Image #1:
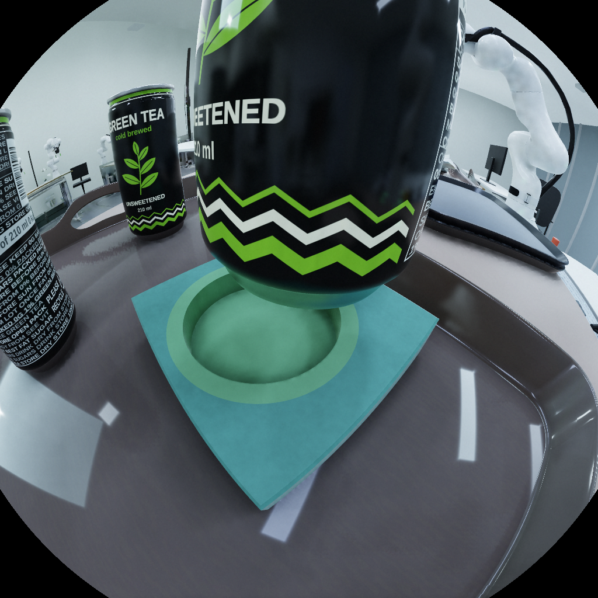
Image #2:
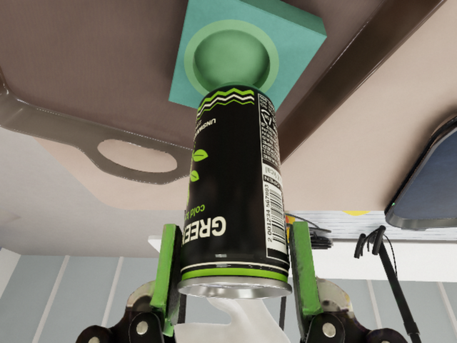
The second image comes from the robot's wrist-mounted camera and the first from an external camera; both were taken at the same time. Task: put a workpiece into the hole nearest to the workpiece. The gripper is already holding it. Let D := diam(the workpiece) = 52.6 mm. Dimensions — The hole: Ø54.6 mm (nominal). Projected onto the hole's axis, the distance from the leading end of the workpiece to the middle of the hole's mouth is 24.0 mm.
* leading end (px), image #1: (305, 255)
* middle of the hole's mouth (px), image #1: (260, 312)
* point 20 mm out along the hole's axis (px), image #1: (257, 262)
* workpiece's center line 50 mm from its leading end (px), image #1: (328, 59)
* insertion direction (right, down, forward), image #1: [-0.05, 0.75, 0.66]
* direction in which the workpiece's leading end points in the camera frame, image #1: [-0.09, 0.75, 0.65]
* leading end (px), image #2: (236, 106)
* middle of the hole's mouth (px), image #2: (231, 68)
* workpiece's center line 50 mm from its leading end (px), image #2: (235, 166)
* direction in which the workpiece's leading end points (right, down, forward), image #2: [0.02, -0.85, 0.52]
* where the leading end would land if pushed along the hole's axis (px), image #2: (237, 83)
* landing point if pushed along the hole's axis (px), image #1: (301, 317)
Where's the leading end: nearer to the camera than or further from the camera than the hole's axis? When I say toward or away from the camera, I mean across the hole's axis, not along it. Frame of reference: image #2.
further
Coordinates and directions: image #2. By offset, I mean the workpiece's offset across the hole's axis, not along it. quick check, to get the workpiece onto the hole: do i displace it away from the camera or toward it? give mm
toward the camera, 13 mm
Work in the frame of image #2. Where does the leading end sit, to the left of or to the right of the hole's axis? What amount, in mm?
right, 5 mm
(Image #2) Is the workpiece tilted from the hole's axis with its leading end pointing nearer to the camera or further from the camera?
nearer
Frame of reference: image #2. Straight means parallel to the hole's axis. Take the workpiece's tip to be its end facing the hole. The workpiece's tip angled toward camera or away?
toward
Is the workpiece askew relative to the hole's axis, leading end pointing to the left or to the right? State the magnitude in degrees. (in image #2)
left, 1°
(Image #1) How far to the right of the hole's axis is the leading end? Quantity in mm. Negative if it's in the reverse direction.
+14
